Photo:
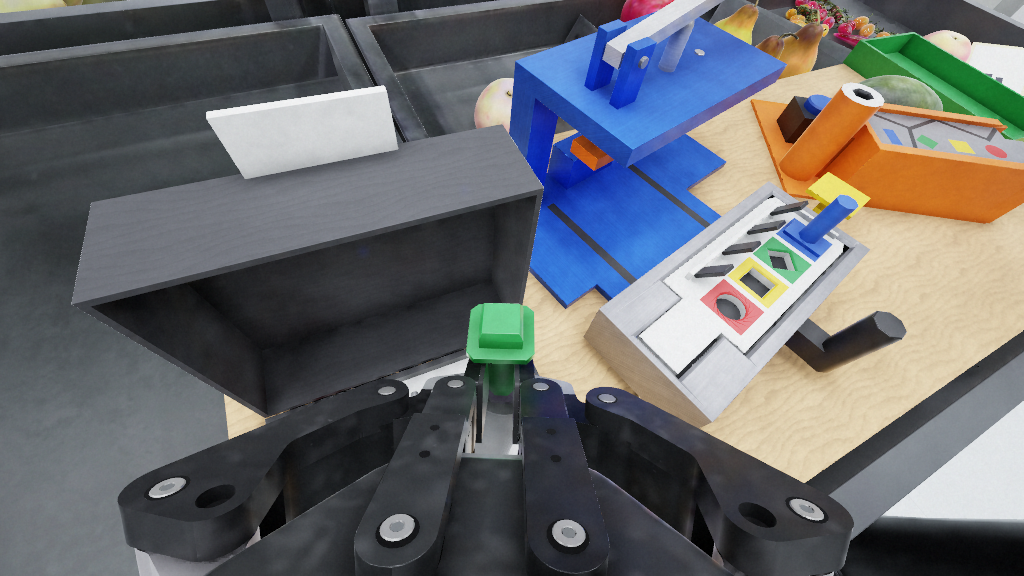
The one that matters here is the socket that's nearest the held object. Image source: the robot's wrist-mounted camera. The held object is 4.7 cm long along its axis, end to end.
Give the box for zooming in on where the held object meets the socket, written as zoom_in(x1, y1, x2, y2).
zoom_in(410, 280, 560, 430)
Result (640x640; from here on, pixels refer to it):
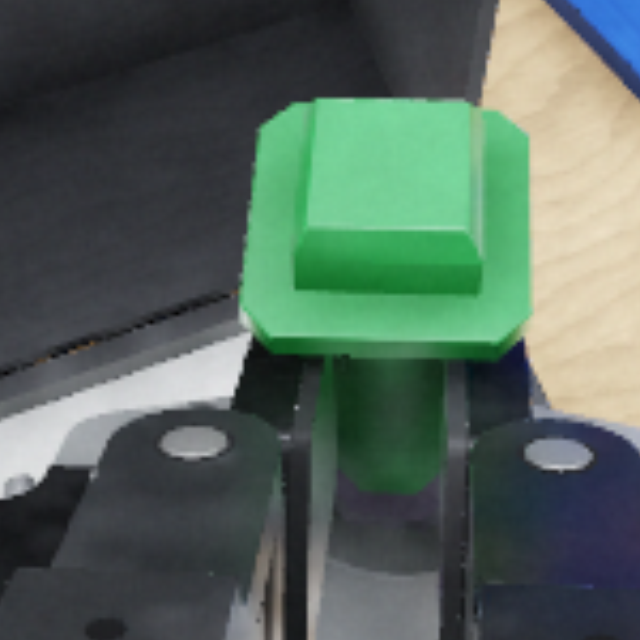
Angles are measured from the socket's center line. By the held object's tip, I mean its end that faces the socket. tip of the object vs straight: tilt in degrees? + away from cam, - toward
+11°
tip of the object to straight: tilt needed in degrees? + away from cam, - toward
-11°
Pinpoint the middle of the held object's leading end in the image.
(392, 433)
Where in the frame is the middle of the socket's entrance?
(389, 446)
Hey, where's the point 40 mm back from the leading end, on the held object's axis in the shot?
(390, 208)
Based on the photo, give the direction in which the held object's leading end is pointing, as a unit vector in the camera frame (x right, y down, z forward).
[-0.02, 0.65, 0.76]
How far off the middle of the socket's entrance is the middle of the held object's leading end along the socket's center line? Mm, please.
3 mm
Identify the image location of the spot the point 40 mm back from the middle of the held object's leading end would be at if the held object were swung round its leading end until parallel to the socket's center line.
(479, 161)
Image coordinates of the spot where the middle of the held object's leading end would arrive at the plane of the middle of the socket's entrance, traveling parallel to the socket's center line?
(387, 447)
